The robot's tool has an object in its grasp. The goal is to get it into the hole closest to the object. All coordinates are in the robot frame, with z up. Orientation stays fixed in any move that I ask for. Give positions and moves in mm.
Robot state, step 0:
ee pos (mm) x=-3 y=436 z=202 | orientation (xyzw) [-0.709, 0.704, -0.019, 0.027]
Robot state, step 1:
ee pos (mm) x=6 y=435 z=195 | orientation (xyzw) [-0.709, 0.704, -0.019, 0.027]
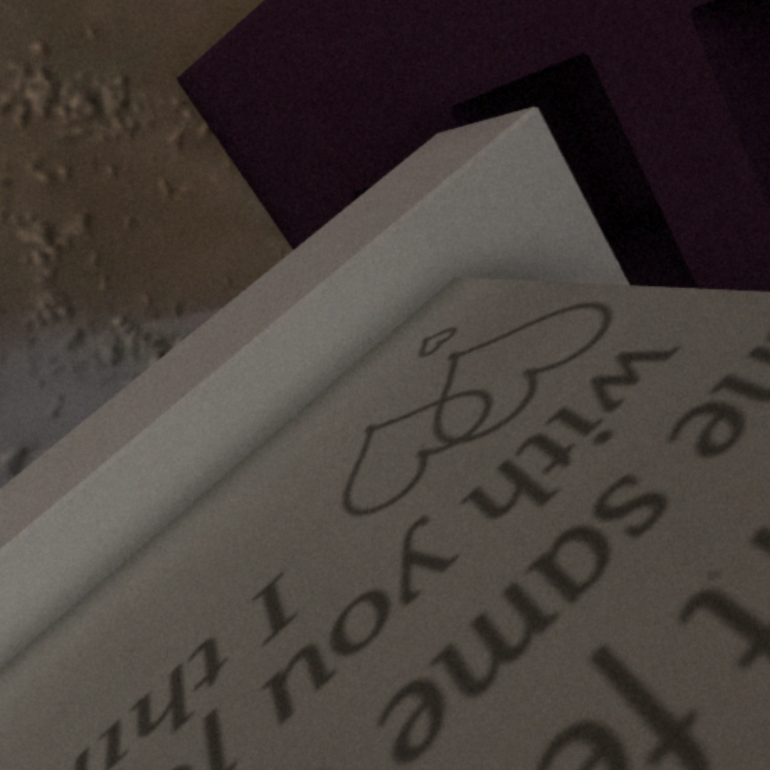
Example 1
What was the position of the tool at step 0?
x=-3 y=436 z=202

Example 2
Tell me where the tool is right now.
x=6 y=435 z=195

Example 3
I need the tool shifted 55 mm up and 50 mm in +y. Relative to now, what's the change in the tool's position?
x=0 y=50 z=55
